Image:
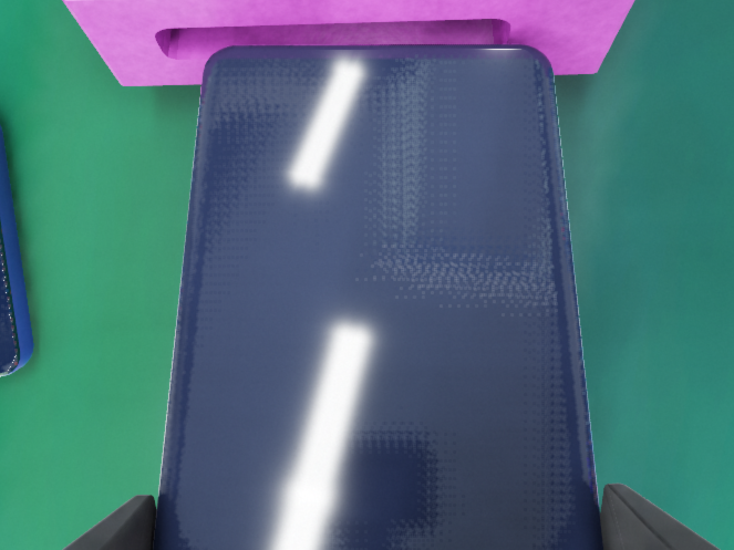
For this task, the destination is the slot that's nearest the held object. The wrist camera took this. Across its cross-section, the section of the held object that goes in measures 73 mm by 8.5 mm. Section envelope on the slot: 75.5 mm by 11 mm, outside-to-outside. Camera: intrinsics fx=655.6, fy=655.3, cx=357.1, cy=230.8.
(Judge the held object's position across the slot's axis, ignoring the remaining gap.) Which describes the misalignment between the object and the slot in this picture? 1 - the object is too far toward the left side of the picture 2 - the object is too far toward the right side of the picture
2
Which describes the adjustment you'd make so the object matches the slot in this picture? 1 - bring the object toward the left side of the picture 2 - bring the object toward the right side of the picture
1
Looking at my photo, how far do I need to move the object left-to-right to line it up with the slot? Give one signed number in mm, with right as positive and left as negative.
-9.6 mm
